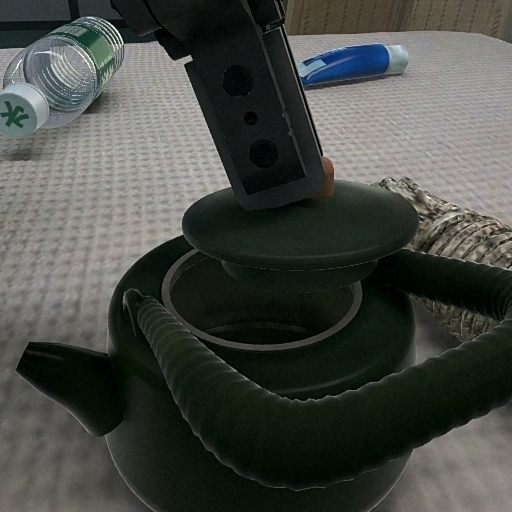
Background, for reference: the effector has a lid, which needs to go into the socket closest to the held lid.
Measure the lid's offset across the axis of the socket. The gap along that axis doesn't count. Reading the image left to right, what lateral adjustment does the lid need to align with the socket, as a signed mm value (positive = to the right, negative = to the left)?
-10 mm
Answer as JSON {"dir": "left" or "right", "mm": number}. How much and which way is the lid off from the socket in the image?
{"dir": "right", "mm": 10}
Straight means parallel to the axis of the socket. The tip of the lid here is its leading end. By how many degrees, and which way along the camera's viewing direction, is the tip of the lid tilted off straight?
7.5° toward the camera
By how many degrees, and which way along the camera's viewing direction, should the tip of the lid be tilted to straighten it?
7.5° away from the camera
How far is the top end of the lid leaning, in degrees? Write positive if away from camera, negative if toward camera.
+7.5°
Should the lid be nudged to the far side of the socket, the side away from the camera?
Yes
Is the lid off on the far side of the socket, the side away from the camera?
No
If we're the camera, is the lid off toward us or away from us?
toward us
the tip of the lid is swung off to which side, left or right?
right
